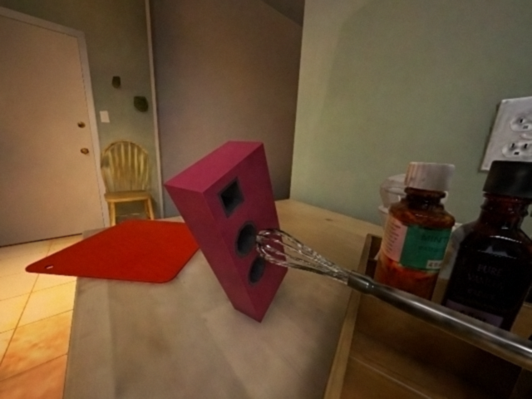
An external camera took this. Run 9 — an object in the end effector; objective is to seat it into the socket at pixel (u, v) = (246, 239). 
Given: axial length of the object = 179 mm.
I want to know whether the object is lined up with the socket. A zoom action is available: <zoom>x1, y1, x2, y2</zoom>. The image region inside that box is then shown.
<zoom>200, 110, 420, 330</zoom>
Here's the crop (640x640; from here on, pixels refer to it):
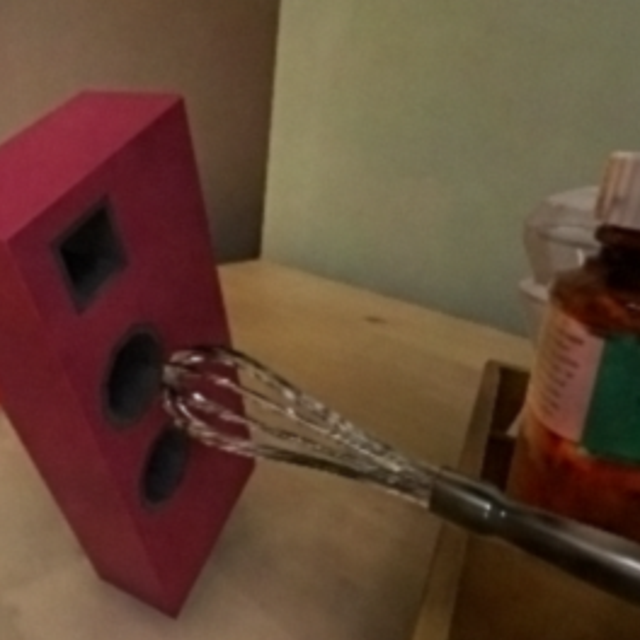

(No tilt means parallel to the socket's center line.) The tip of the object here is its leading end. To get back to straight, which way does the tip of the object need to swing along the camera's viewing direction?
Toward the camera

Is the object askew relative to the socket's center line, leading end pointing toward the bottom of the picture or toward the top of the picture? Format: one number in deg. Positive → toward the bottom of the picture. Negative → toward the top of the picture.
-4.8

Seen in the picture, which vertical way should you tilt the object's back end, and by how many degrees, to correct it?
Up, 4.8°

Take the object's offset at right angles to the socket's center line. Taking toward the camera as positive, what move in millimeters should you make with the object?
-13 mm

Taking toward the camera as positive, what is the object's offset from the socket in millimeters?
13 mm

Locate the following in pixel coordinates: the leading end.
[167, 373]

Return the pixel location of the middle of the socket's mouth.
[135, 375]

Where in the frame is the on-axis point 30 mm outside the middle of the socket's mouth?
[245, 412]

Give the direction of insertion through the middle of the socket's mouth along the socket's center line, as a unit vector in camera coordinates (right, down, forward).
[-0.85, -0.17, 0.49]

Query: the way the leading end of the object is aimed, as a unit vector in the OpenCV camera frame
[-0.81, -0.24, 0.53]

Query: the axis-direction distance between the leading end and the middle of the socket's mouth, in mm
16

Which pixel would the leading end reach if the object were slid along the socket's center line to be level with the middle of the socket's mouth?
[109, 354]

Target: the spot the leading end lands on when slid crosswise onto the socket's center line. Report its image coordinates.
[190, 394]
